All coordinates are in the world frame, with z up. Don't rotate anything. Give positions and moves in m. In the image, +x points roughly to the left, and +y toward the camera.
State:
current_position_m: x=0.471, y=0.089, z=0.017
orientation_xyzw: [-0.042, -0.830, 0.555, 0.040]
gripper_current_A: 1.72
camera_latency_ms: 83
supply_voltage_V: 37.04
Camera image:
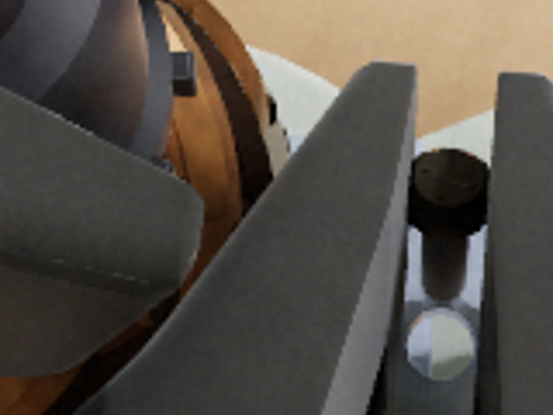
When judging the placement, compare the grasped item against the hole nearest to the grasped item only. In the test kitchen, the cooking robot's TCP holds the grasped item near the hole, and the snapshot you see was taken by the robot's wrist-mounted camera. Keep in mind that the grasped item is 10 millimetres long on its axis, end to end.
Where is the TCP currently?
x=0.471, y=0.089, z=0.017

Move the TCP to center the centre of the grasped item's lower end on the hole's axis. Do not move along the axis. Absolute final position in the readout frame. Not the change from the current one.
x=0.471, y=0.091, z=0.017
